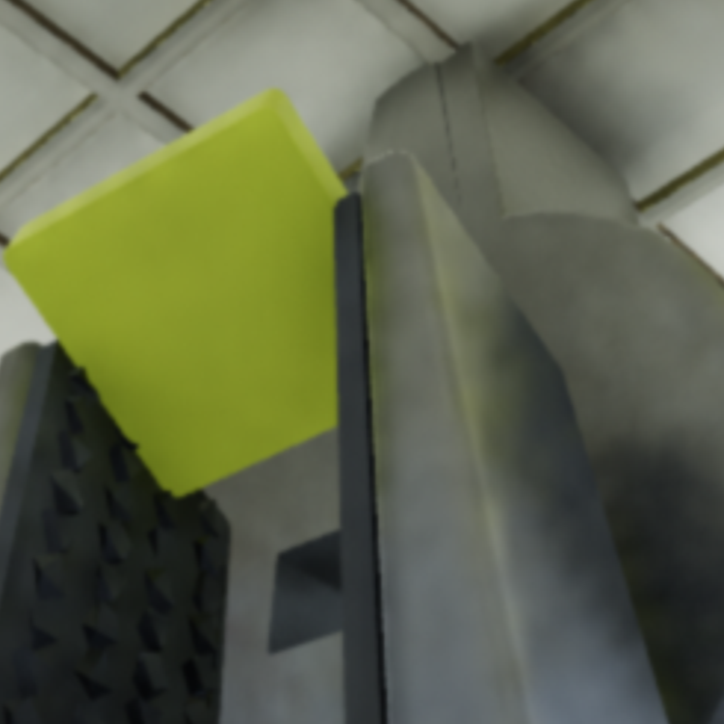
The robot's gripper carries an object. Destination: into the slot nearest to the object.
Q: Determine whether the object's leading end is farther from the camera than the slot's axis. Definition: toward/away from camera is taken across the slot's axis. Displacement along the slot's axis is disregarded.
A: No
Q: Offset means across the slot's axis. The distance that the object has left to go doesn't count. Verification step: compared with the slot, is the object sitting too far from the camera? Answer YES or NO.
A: NO
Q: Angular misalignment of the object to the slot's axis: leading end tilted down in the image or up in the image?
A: Down
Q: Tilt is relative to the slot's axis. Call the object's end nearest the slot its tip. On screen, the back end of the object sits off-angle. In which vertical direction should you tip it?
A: Down
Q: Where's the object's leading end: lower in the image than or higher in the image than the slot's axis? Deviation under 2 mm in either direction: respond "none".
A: Higher
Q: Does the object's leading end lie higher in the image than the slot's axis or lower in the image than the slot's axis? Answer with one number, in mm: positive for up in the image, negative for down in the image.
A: +4.9
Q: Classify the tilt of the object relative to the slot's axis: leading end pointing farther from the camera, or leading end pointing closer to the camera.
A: Closer
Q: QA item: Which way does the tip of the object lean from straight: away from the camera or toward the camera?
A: The tip leans 10° toward the camera.
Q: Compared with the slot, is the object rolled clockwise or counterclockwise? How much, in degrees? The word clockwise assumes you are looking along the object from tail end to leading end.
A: Counterclockwise, 14°
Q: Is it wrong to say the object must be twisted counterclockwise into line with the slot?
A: Yes
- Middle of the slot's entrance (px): (398, 557)
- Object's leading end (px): (306, 426)
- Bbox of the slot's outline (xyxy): [266, 449, 545, 656]
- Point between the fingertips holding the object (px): (278, 369)
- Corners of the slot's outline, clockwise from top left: (277, 553), (541, 449), (545, 562), (266, 656)
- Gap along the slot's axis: 17.2 mm
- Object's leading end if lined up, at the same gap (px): (257, 468)
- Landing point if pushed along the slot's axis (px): (445, 520)
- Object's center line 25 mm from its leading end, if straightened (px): (67, 267)
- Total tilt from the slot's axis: 23°
